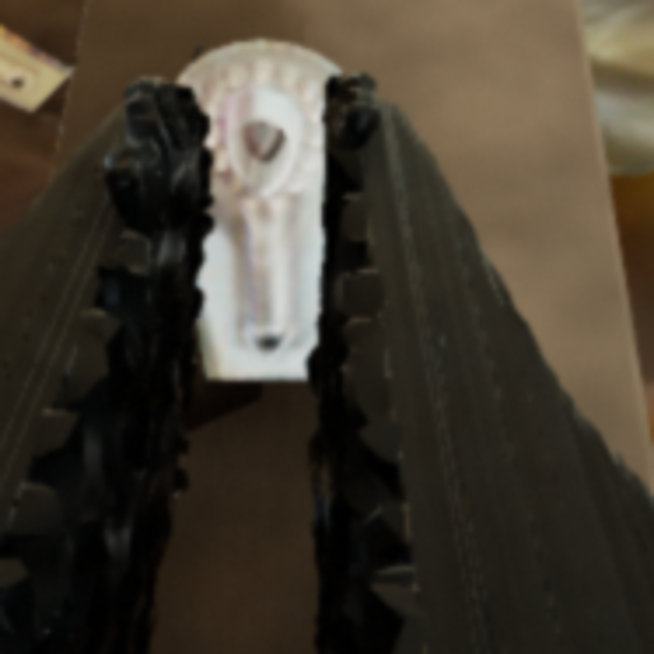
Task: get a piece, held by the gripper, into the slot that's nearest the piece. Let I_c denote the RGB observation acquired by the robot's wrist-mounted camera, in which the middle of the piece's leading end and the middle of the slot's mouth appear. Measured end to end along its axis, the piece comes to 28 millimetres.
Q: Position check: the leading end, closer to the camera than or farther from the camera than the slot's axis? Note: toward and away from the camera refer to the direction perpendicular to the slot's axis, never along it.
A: closer
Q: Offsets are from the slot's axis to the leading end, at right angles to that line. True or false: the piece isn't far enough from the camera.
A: True
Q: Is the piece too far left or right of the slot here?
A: right
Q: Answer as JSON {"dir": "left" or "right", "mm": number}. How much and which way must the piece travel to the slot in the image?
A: {"dir": "left", "mm": 7.5}
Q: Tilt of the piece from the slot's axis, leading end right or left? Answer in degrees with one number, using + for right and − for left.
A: 0.0
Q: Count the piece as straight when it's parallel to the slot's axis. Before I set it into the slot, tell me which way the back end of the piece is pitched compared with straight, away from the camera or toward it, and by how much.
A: Away from the camera by 6.0°
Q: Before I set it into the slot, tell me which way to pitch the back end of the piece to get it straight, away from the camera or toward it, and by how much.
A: Toward the camera by 6.0°
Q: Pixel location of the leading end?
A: (269, 374)
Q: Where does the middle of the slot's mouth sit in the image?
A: (162, 405)
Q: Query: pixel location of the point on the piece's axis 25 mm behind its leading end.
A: (262, 86)
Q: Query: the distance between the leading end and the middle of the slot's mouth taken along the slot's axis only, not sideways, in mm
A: 10.3 mm
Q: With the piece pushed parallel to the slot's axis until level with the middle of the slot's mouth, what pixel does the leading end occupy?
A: (271, 462)
